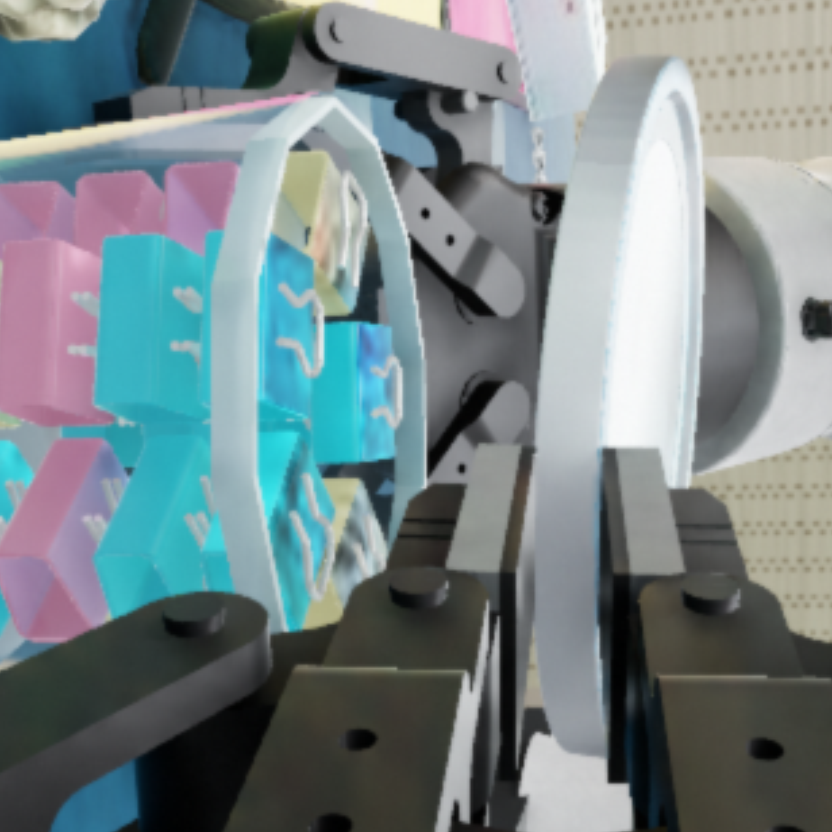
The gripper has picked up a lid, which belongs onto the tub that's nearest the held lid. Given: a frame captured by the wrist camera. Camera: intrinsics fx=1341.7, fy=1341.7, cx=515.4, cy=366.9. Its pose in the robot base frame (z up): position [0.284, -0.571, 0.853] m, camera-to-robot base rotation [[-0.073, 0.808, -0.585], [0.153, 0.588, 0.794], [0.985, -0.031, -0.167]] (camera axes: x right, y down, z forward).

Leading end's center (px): (610, 403)
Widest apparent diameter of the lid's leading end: 700 px
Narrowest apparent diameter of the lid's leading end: 119 px
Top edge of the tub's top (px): (352, 104)
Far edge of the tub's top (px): (429, 403)
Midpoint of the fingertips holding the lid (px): (566, 547)
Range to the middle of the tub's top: 21.7 cm
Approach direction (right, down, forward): [-0.99, 0.03, 0.17]
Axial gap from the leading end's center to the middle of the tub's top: 0.040 m
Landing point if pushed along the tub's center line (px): (357, 409)
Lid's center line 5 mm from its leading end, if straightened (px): (642, 402)
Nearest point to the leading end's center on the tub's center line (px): (610, 398)
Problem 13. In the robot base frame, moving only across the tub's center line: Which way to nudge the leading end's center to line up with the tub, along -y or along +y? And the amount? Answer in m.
+y, 0.001 m
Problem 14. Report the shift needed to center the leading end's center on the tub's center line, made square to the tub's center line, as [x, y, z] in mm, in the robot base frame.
[-1.3, 0.6, 0.0]
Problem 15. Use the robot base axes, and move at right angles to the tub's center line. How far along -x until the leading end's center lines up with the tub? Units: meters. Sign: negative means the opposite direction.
+0.001
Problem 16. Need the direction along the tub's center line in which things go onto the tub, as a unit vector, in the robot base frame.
[0.00, 0.00, -1.00]
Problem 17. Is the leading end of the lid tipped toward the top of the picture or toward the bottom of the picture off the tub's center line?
Up
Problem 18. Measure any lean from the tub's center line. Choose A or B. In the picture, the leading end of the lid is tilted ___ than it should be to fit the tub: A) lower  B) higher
B
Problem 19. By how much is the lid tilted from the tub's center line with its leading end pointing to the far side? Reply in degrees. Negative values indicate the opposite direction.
+4
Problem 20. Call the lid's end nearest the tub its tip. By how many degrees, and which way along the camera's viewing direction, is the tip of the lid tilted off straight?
4° away from the camera
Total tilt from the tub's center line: 7°
